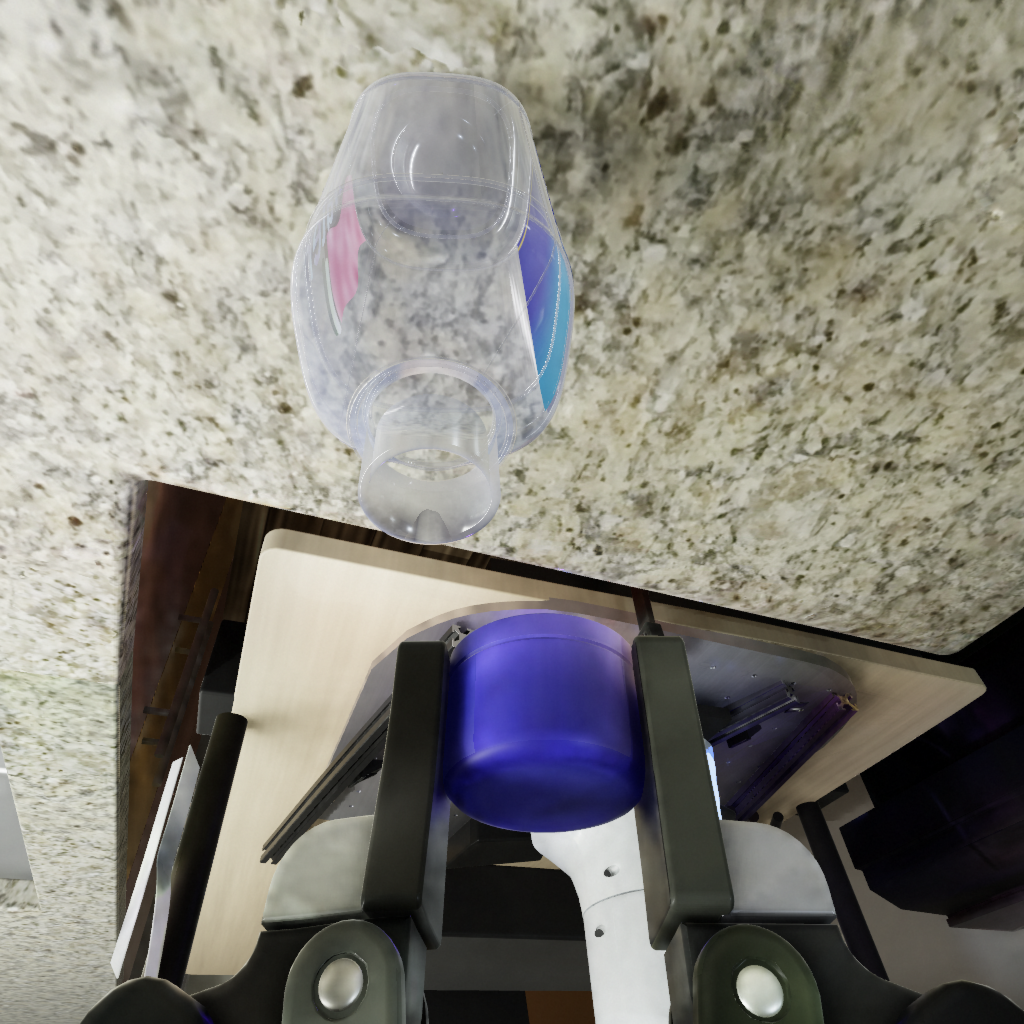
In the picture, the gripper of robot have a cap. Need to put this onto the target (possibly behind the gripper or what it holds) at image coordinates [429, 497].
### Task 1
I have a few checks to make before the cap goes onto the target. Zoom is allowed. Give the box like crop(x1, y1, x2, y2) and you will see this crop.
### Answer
crop(240, 350, 730, 840)
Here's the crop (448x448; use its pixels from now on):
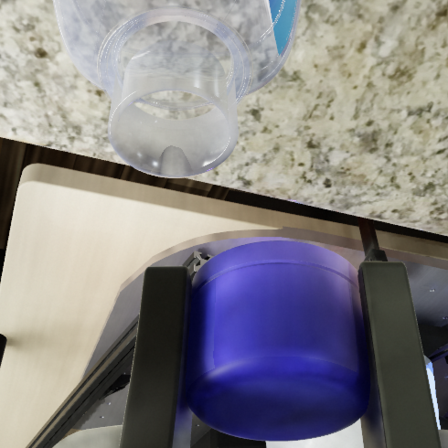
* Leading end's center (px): (276, 291)
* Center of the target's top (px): (173, 134)
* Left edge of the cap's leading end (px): (190, 290)
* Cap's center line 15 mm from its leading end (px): (278, 371)
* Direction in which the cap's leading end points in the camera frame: [0.01, -0.70, 0.72]
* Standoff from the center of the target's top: 0.0269 m
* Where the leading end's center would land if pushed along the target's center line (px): (265, 181)
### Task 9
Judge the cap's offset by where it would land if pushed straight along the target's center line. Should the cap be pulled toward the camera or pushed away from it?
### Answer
pulled
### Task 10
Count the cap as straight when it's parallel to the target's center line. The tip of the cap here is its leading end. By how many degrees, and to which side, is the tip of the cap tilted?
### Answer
3° to the right
